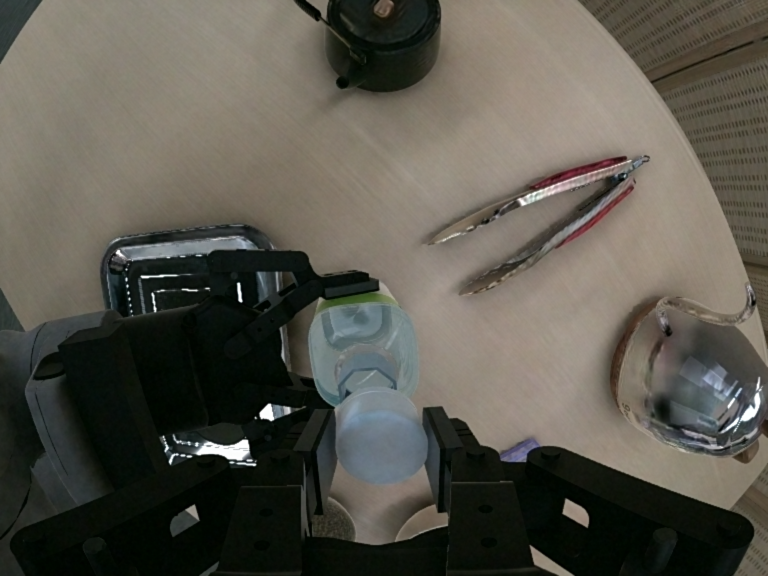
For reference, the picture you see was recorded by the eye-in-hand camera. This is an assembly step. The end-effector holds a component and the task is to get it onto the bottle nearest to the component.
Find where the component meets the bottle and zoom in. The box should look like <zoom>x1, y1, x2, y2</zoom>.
<zoom>300, 330, 450, 480</zoom>
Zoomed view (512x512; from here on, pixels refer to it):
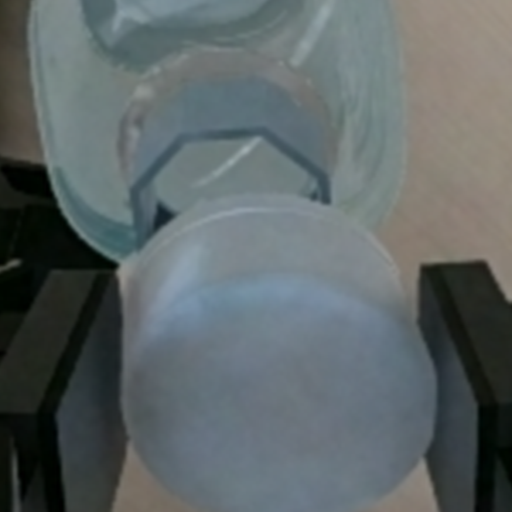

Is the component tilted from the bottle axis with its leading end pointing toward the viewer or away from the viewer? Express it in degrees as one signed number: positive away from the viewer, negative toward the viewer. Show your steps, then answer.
If it were straight, the component would be seen about 33° from end-on
It's seen about 31° from end-on
Its rear end leans 33 - 31 = 2° toward the viewer, so its leading end points away from the viewer
Answer: 2

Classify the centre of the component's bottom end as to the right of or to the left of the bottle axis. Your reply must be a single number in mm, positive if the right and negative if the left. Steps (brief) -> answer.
Leading end at (264, 317), bottle at (231, 219)
Gap along the axis ≈ 22.9 mm
Pushed straight on, it lands at (263, 223)
Its miss has a component of 32.1 px to the right
Scale that way ≈ 7.77 px/mm
Offset = 32.1 / 7.77 = 4.1 mm
Answer: 4.1

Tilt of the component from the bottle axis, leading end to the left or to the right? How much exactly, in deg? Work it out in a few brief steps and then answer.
Leading end at (264, 317)
20 mm back along its center line: (263, 419)
If it were straight, that would be at (265, 424)
The difference has a component of 2.5 px to the left
At about 10.26 px/mm, that's 2.5 / 10.26 = 0.2 mm
Its rear end leans asin(0.2 / 20) = 1° that way, so its leading end points to the right
Answer: 1° right
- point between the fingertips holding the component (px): (270, 375)
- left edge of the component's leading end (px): (121, 313)
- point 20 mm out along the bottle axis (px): (228, 300)
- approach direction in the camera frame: [-0.02, -0.19, 0.98]
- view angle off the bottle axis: 28°
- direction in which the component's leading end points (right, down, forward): [-0.01, -0.16, 0.99]
